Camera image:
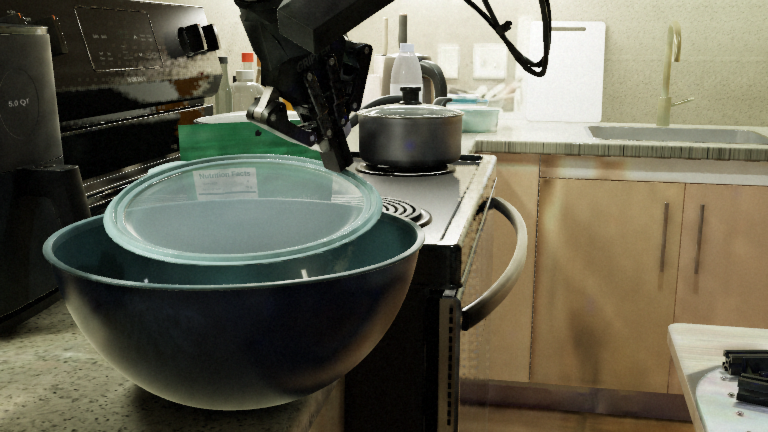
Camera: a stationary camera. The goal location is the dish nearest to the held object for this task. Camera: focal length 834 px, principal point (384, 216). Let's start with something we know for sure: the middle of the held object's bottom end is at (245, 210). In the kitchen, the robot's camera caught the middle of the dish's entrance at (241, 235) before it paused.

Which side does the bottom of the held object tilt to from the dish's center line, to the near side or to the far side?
Far side
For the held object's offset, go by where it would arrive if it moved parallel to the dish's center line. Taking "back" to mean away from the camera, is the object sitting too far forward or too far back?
too far back
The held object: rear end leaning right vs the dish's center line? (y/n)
No
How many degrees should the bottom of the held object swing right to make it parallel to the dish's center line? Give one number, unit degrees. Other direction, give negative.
-2
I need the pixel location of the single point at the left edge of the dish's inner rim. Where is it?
(55, 241)
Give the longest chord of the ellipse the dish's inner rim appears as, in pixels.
364 px
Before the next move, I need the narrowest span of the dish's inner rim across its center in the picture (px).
84 px
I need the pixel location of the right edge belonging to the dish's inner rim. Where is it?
(414, 230)
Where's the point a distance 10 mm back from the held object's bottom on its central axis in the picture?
(244, 199)
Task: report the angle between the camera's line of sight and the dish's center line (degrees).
77°
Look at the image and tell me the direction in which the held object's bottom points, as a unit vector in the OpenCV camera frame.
[-0.01, 0.91, 0.41]
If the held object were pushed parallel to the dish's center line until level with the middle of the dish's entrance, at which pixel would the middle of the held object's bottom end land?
(245, 231)
